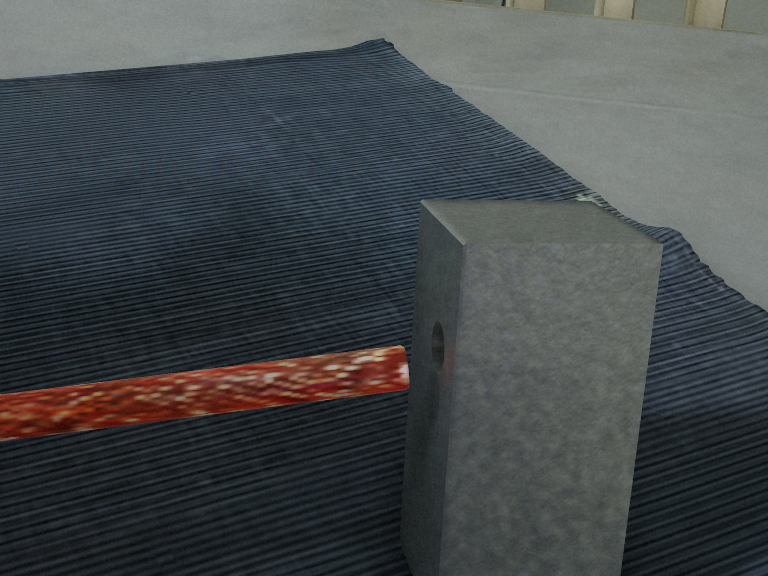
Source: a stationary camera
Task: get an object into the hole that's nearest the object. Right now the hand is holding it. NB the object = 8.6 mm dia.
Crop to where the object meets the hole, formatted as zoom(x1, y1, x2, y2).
zoom(250, 250, 480, 480)
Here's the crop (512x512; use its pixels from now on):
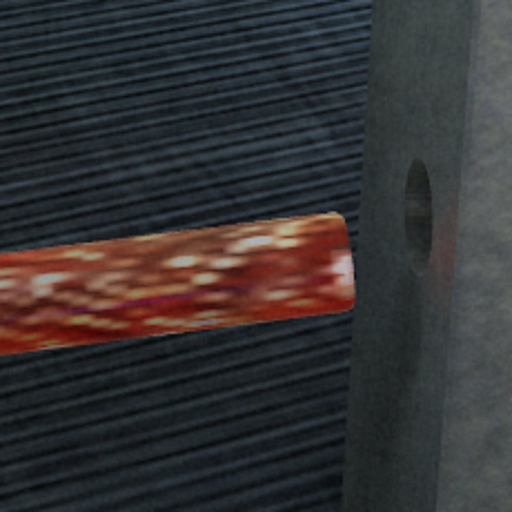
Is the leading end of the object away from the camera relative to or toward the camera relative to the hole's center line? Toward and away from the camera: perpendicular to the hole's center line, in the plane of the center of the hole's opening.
Toward
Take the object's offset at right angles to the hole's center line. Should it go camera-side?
No.
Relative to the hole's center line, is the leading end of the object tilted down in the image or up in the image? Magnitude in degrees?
Up, 6 degrees
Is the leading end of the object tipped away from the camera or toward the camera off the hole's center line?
Toward
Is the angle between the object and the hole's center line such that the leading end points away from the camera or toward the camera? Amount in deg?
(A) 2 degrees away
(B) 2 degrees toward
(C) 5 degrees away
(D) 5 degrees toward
D
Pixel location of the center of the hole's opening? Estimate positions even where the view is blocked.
(418, 216)
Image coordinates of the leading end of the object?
(346, 261)
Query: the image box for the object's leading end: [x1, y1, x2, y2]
[338, 211, 355, 310]
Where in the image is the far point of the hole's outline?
(404, 217)
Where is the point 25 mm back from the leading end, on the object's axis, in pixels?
(57, 297)
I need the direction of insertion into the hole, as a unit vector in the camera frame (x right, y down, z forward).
[0.98, -0.01, 0.19]
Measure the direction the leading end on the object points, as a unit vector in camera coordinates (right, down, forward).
[0.99, -0.12, 0.10]
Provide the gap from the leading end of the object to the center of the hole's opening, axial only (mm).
7.0 mm
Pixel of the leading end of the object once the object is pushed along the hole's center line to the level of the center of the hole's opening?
(425, 259)
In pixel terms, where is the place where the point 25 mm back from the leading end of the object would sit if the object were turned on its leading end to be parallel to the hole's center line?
(57, 266)
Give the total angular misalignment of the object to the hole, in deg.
8 degrees
